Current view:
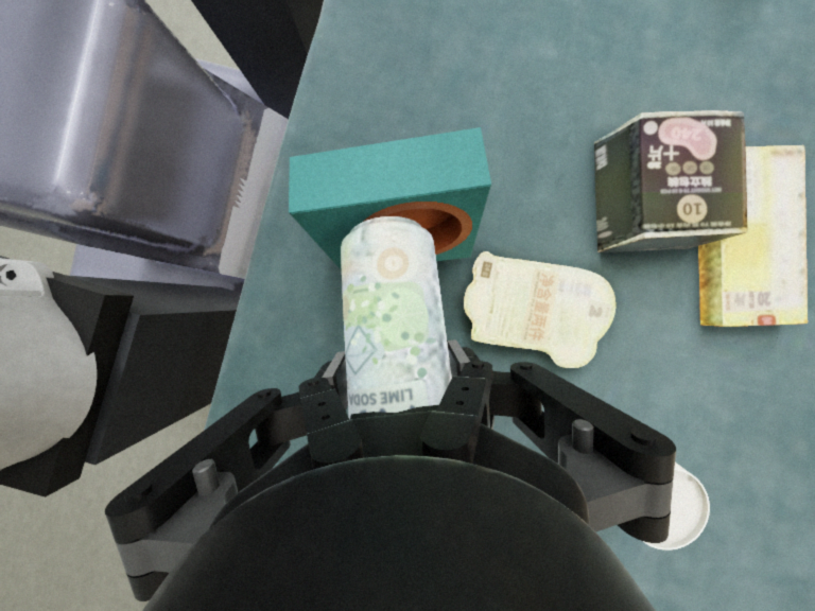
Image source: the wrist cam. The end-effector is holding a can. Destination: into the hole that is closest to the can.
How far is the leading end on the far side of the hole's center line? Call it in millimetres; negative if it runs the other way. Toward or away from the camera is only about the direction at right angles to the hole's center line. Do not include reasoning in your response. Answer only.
-10.9
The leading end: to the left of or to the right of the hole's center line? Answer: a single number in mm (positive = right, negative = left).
-17.0
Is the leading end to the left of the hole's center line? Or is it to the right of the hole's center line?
Left
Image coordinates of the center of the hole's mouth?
(414, 235)
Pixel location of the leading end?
(386, 235)
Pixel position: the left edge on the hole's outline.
(367, 240)
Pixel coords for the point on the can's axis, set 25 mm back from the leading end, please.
(390, 274)
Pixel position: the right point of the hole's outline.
(461, 231)
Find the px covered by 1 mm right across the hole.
1.6
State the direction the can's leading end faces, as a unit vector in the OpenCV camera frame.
[-0.10, -0.97, 0.24]
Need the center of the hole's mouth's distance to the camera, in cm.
19.0 cm
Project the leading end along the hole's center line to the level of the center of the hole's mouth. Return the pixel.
(386, 229)
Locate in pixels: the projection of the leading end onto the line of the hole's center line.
(414, 241)
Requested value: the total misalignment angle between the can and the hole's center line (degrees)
1 degree
